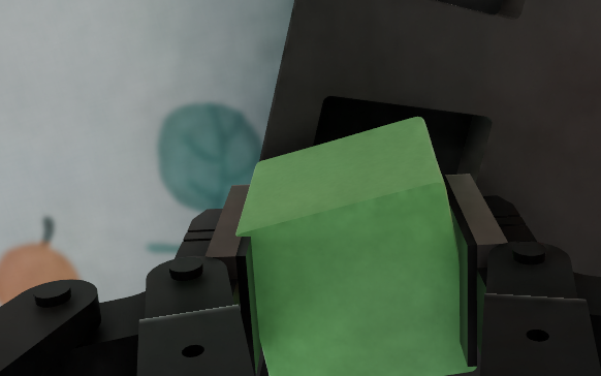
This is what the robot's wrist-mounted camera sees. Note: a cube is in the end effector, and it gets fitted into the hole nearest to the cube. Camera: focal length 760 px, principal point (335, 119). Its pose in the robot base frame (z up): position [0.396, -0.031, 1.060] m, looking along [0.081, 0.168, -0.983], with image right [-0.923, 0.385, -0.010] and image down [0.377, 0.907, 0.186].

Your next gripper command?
Swing the cube's tail end 5° toward the viewer, pivoting on its leading end. Twist it 24° clockwise, as seen from its tail end. Shift the cube 9.4 mm to the right and 3.7 mm toward the viewer. Then slide it straight in.
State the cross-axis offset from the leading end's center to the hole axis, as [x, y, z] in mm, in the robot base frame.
[-10.0, -1.2, 0.0]
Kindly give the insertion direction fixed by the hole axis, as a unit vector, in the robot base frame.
[0.00, 0.00, -1.00]
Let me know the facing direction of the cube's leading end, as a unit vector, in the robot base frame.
[-0.01, -0.08, -1.00]
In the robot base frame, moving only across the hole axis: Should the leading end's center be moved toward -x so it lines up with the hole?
yes
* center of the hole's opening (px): (390, 180)
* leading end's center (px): (353, 211)
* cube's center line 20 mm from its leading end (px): (356, 249)
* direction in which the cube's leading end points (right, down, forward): [-0.01, -0.26, 0.96]
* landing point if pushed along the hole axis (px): (352, 200)
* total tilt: 5°
